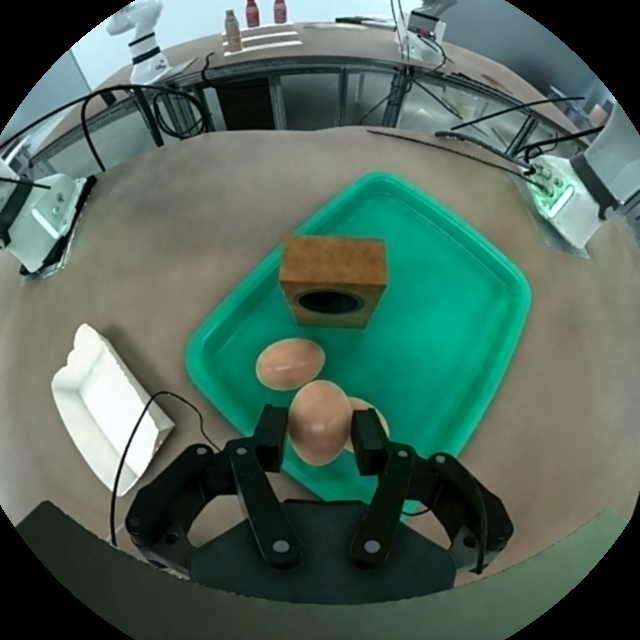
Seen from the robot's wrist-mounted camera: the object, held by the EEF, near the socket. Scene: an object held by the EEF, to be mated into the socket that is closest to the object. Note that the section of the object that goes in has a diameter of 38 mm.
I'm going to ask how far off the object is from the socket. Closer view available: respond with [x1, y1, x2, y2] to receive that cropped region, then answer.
[170, 170, 480, 480]
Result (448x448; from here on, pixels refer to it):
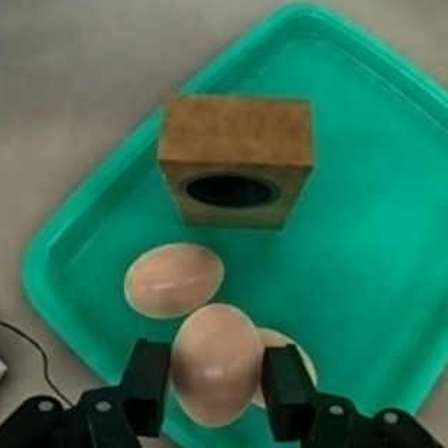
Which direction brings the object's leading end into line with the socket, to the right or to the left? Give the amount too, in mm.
1 mm right
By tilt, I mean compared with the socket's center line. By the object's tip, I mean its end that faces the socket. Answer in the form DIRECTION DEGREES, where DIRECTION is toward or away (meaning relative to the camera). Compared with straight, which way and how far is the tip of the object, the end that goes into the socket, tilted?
toward 6
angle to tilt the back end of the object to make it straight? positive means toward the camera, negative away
+6°
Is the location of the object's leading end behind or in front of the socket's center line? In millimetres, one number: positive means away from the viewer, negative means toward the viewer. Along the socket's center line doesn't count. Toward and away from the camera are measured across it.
+3
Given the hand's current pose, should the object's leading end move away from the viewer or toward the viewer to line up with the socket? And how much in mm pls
3 mm toward
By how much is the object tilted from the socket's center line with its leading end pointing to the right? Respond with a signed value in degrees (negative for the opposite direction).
+1
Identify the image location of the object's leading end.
[221, 303]
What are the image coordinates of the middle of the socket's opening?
[229, 193]
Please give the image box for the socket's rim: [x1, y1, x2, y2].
[185, 175, 272, 206]
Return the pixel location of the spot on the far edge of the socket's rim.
[228, 206]
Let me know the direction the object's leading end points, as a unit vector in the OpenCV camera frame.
[0.08, -0.98, 0.18]
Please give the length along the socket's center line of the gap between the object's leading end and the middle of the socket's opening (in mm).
53
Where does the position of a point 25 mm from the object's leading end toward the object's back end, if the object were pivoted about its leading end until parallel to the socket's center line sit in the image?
[218, 357]
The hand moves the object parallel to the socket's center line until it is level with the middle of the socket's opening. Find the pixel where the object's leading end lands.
[227, 194]
